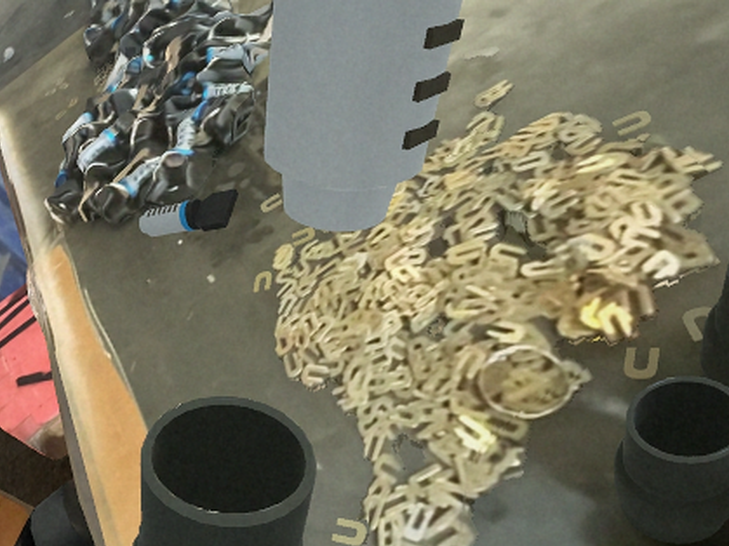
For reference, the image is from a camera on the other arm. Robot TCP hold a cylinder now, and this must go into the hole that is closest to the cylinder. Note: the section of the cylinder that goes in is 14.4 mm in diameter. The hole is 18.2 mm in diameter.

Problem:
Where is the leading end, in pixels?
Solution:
[334, 208]

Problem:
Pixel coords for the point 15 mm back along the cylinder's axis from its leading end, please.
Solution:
[361, 32]

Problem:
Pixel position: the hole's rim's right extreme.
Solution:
[307, 462]

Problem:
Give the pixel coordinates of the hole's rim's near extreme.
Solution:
[217, 511]

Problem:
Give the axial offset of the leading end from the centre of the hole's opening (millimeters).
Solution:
26.8 mm

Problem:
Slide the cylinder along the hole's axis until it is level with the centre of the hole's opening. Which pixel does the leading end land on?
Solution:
[298, 413]

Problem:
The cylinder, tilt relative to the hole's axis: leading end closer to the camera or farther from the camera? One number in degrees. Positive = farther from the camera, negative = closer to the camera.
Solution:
1

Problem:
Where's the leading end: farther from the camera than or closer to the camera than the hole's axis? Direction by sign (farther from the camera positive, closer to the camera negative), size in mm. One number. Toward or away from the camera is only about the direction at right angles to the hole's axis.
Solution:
8.5

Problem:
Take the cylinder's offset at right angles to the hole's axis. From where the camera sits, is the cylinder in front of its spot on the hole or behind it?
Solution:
behind

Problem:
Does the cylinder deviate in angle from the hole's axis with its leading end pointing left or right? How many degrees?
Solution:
Right, 2 degrees

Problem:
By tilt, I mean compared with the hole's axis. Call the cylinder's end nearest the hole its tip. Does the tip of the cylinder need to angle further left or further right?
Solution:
Further left

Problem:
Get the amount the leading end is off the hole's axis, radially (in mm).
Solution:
11.5 mm
